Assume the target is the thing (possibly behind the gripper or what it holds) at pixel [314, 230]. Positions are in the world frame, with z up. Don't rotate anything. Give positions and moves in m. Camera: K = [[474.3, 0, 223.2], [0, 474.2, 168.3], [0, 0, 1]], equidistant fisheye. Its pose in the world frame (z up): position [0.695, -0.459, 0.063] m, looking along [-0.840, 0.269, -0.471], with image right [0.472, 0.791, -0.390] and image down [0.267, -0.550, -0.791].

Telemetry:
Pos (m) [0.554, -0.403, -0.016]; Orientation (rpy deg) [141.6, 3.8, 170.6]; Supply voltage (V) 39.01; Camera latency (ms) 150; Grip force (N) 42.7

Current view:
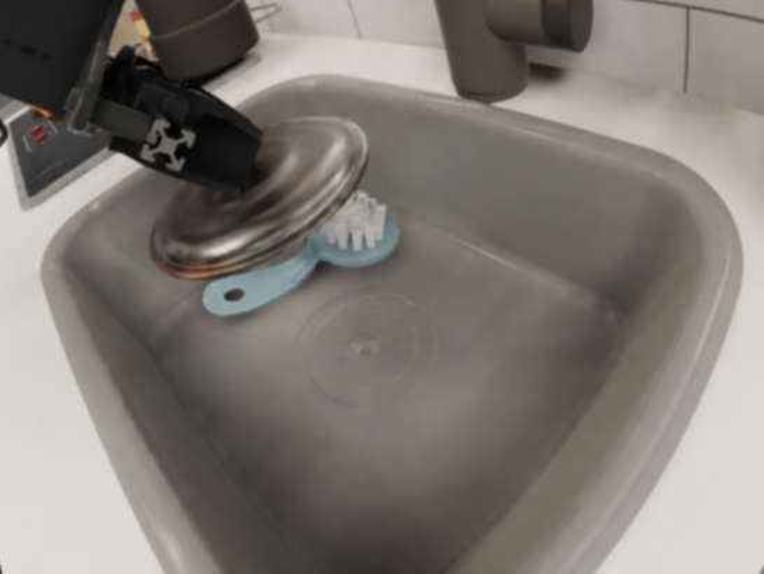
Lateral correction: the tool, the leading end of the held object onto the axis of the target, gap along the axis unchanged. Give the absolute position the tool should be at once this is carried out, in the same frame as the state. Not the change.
[0.585, -0.401, -0.016]
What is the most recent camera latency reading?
150 ms
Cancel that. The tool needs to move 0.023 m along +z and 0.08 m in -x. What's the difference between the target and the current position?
[-0.080, 0.000, 0.023]
